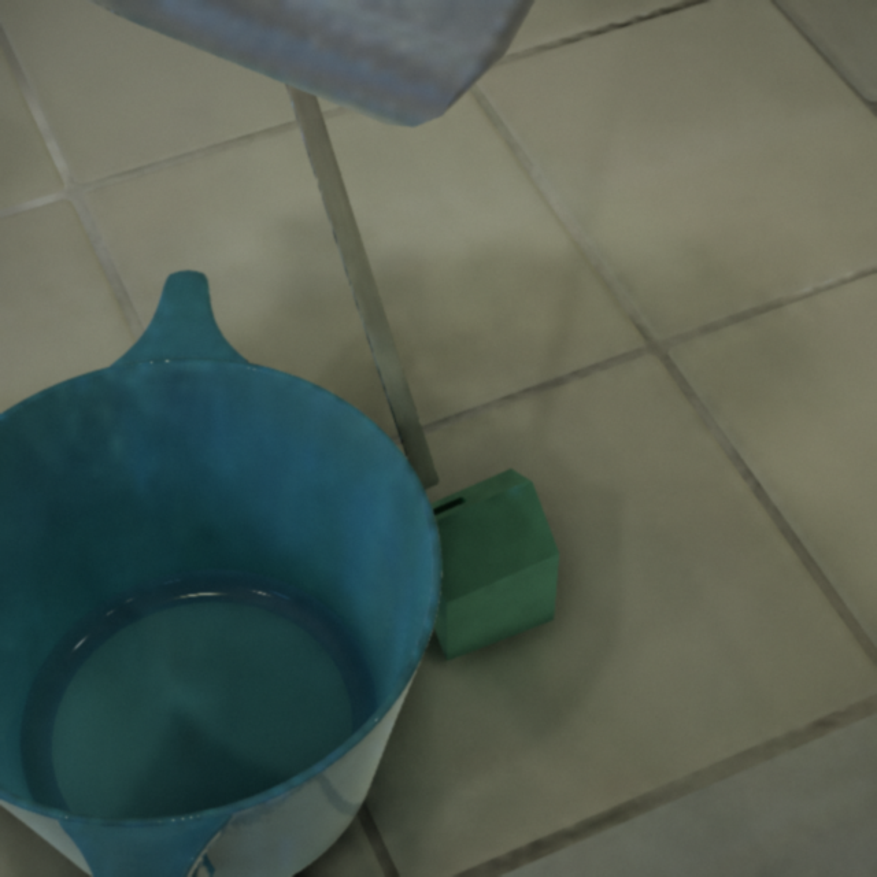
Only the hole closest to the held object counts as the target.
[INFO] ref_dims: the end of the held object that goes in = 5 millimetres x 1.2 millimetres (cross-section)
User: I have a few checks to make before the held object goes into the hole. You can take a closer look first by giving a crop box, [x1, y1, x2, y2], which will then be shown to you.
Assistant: [330, 330, 520, 520]
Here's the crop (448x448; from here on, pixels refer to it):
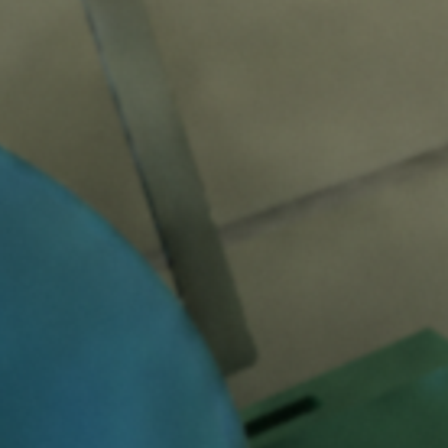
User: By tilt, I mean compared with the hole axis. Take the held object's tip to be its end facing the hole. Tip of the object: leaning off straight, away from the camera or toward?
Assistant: Away
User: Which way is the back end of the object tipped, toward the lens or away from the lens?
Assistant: Toward the lens
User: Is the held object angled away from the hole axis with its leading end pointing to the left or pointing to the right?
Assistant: Left
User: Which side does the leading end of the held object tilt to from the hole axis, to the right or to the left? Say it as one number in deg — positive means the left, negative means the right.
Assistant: 3.7
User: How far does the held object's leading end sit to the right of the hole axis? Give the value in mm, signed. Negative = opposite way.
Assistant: -2
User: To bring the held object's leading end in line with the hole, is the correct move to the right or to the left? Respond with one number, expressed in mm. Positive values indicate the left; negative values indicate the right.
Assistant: -2
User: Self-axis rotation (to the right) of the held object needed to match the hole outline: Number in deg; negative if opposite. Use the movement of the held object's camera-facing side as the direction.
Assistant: -6.9
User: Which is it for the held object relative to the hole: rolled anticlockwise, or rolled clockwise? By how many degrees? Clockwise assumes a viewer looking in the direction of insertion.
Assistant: 6.9 deg anticlockwise
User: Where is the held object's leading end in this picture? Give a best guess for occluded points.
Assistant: (233, 371)
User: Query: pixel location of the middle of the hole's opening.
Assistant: (272, 419)
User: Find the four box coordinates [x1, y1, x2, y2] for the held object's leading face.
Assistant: [205, 358, 261, 384]
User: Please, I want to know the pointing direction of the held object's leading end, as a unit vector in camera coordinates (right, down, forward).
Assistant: [0.28, 0.90, 0.34]
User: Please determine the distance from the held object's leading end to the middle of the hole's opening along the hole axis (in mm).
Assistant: 5
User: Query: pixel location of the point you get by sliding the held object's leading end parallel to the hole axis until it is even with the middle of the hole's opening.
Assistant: (255, 428)
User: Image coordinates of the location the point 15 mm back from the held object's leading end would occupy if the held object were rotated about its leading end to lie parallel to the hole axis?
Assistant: (170, 210)
